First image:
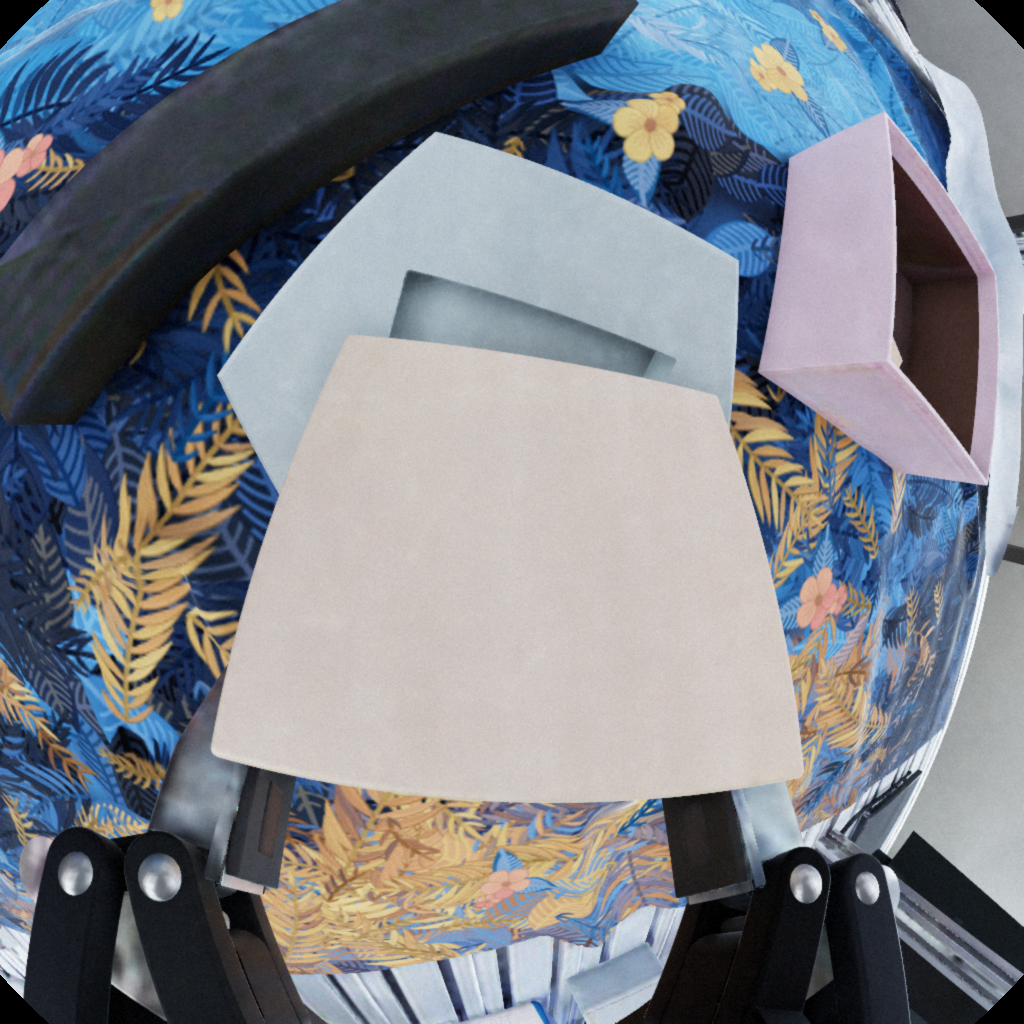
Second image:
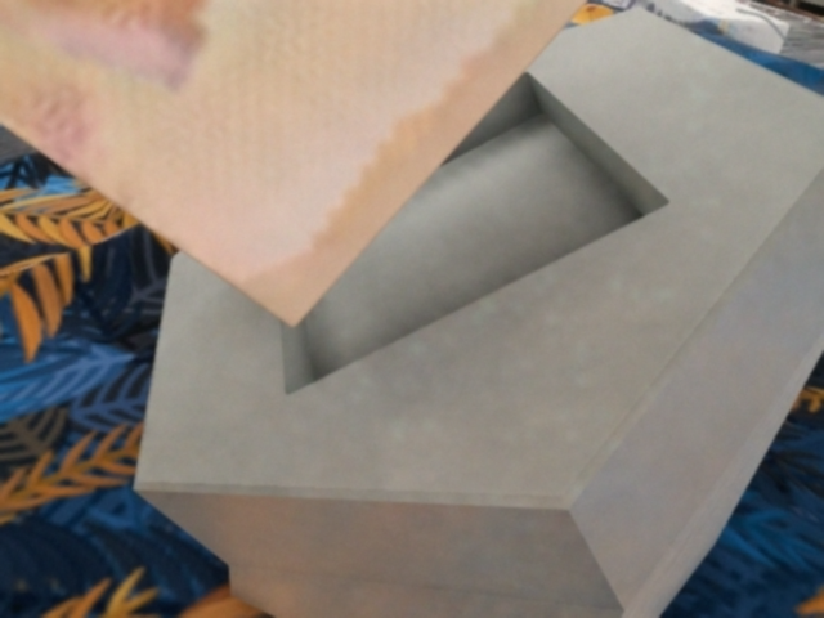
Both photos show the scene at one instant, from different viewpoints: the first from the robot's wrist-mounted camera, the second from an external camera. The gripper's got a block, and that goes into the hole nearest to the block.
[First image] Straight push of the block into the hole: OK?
No. Tilt the block's tail end 11° right and 14° closer to the camera, pivoting on its leading end. Twist it 11° clockwise, as seen from its tail end. Move the block 1 mm right and 1 mm farther from the camera. Then push it straight in.
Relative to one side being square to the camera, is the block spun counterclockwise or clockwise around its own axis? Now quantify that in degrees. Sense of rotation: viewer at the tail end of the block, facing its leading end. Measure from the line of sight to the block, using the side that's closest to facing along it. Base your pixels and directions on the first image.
8° clockwise
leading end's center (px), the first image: [510, 478]
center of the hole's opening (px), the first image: [504, 437]
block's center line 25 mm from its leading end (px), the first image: [504, 596]
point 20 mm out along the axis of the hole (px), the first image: [516, 491]
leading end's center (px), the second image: [386, 119]
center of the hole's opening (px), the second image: [426, 205]
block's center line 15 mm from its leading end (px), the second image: [318, 52]
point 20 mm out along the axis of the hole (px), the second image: [376, 109]
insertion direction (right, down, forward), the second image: [0.42, 0.68, 0.60]
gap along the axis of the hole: 17 mm
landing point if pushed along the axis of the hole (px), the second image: [429, 201]
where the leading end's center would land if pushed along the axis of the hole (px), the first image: [500, 433]
